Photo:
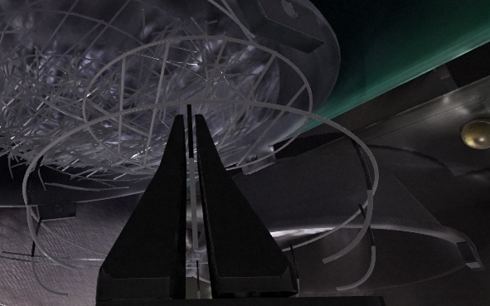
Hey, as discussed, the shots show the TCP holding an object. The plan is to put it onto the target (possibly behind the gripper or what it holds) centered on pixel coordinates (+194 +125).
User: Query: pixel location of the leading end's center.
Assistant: [194, 212]
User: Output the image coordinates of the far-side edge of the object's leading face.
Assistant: [196, 261]
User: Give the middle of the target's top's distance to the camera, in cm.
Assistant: 27.4 cm
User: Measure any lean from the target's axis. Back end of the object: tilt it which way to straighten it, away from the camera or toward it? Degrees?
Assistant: Away from the camera, 6°
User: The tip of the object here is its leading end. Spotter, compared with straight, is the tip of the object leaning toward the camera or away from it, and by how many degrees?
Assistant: Away from the camera, 6°
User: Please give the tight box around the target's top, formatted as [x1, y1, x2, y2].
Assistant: [83, 37, 312, 173]
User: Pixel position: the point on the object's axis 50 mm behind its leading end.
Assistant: [197, 281]
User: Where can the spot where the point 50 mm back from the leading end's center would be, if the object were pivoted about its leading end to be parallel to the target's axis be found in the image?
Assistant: [195, 282]
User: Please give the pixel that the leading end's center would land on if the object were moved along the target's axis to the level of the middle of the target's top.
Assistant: [192, 133]
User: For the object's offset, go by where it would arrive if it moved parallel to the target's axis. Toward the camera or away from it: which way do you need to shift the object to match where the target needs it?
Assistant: Toward
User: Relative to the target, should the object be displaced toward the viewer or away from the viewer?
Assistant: Toward the viewer
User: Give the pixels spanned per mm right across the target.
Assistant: 1.2
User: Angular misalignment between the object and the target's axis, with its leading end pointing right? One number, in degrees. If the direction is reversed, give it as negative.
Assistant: -1
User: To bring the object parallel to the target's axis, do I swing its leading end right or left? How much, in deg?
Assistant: Right, 1°
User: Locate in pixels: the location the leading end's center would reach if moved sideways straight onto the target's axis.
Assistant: [196, 206]
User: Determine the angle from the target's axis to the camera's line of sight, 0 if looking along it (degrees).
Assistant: 56°
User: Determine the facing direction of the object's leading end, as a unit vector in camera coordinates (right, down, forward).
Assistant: [0.00, -0.80, 0.60]
